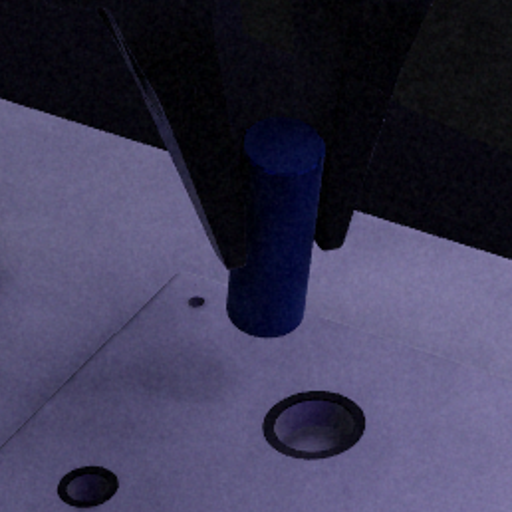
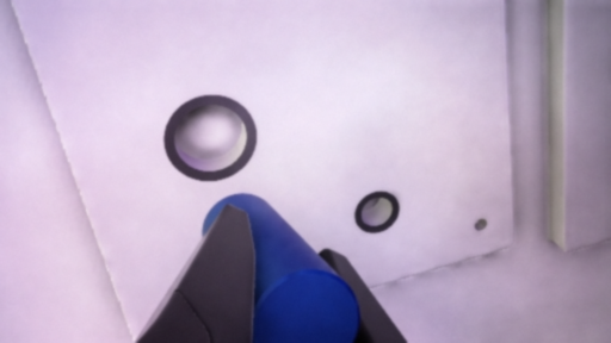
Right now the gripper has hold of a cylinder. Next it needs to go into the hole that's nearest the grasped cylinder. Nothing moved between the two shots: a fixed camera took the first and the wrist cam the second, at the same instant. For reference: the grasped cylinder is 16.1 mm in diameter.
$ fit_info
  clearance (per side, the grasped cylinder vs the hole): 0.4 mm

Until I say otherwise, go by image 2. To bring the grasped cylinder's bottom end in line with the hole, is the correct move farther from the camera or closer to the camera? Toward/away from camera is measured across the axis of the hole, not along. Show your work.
Image 2: leading end at (240, 230), hole at (211, 139)
Image 1: leading end at (265, 310), hole at (314, 424)
Let g be the gap along the axis, d the offset away from image 2's camera, and s the offset to the right in image 2
s ≈ -0.1 mm
In image 2 it looks 19.8 mm out along the axis: 0.38 g + 0.93 d = 19.8
In image 1 it looks 24.5 mm out along the axis: 0.74 g + 0.33 d - 0.58 s = 24.5
Solving: g = 28.8 mm, d = 9.5 mm
Answer: Closer
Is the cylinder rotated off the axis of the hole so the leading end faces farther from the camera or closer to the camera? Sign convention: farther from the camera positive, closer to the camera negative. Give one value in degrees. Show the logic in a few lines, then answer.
Leading end at (240, 230)
30 mm back along its center line: (274, 279)
If it were straight, that would be at (268, 315)
The difference has a component of 29.4 px closer to the camera
At about 4.89 px/mm, that's 29.4 / 4.89 = 6.0 mm
Its tail end leans asin(6.0 / 30) = 12° that way, so its leading end points farther from the camera
Answer: 12
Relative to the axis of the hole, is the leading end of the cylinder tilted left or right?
Left
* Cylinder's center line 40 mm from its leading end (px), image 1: (279, 177)
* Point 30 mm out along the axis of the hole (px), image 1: (306, 316)
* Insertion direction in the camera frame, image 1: [-0.03, 0.78, 0.62]
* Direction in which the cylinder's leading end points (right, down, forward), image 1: [-0.18, 0.66, 0.73]
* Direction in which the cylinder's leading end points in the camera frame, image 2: [-0.28, -0.19, 0.94]
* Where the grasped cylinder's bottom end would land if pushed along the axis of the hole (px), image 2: (222, 175)
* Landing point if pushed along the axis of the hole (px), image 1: (273, 412)
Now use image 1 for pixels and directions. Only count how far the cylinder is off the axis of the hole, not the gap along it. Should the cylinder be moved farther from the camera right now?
No
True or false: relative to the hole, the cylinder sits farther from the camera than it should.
True
